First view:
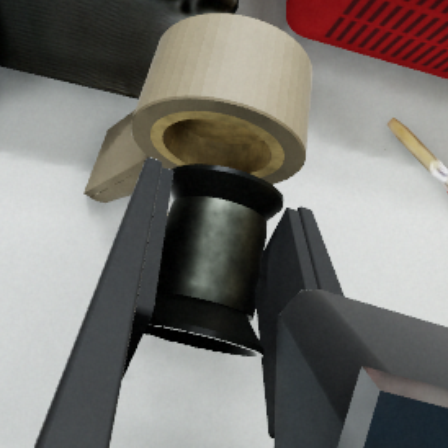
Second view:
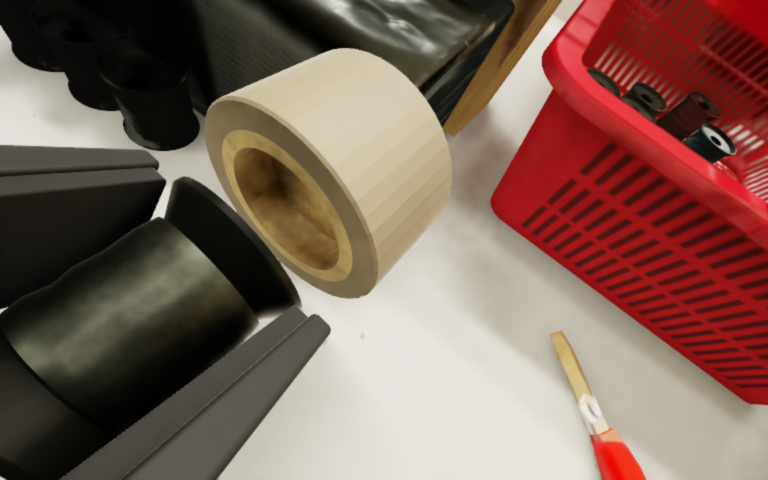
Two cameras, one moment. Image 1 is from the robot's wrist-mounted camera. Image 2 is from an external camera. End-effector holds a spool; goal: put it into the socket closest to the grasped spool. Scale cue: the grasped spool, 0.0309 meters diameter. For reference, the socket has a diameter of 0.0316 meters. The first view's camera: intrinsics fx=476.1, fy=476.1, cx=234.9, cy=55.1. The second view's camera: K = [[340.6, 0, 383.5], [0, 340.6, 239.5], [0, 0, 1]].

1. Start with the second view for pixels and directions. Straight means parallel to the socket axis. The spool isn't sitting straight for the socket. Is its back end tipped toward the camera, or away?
Away
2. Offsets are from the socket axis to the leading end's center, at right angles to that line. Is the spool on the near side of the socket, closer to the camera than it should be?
Yes
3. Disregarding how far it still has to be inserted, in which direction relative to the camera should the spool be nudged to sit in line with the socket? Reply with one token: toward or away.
away
